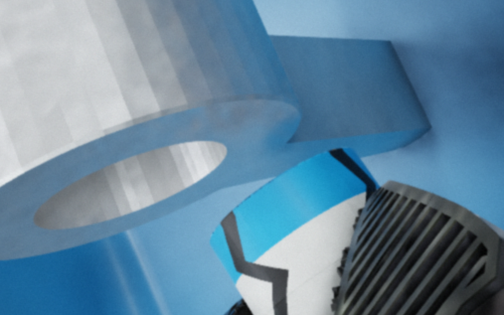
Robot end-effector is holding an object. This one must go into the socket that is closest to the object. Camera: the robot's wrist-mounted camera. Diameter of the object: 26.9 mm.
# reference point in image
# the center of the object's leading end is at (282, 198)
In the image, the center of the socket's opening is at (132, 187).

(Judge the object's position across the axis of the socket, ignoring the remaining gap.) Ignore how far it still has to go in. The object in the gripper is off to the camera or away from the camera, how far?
To the camera, 2 mm.
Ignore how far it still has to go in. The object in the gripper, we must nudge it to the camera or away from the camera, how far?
Away from the camera, 2 mm.
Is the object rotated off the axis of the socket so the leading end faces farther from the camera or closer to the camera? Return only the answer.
farther
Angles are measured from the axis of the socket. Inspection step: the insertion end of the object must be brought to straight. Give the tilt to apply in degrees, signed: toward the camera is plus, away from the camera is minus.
4°
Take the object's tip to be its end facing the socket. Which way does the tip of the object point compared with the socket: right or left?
Left
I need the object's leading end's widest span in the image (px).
172 px
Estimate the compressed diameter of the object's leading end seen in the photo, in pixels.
40 px
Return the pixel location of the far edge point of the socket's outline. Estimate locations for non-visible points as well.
(148, 206)
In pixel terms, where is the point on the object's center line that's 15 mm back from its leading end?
(335, 278)
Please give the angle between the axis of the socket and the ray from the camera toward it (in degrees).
75 degrees
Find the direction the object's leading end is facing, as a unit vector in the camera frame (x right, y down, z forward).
[-0.53, -0.80, 0.27]
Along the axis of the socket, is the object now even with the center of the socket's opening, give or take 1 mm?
no
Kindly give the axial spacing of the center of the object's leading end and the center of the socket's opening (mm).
11 mm
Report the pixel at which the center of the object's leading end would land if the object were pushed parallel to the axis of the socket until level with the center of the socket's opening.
(255, 134)
